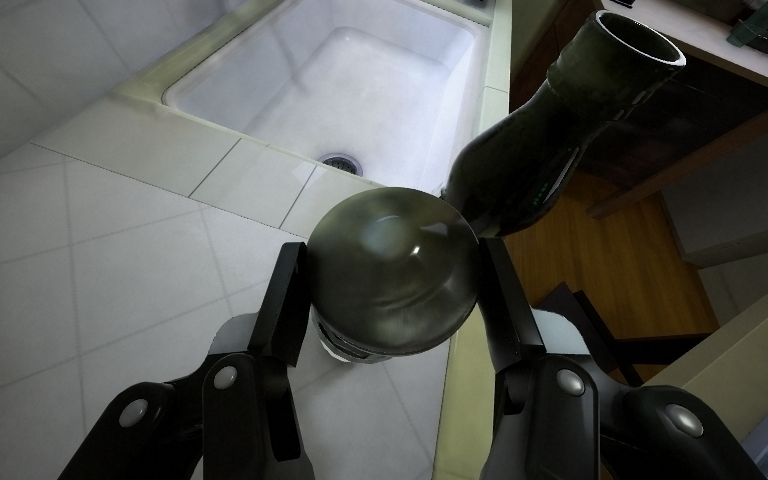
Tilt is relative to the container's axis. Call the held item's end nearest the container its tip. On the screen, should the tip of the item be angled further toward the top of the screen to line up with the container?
Yes
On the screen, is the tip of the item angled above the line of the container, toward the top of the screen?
No
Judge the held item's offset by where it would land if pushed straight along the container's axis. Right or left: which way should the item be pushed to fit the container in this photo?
It should be pushed to the left.
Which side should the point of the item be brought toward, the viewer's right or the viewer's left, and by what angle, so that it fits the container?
The viewer's left, 14°
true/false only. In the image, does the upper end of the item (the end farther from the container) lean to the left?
true
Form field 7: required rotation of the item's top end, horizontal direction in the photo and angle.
Right, 14°
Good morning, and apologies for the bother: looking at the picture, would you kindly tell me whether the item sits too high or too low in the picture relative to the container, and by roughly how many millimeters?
Too high, by 2.6 mm
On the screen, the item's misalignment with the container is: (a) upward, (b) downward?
(a) upward
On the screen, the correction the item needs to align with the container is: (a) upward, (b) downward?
(b) downward
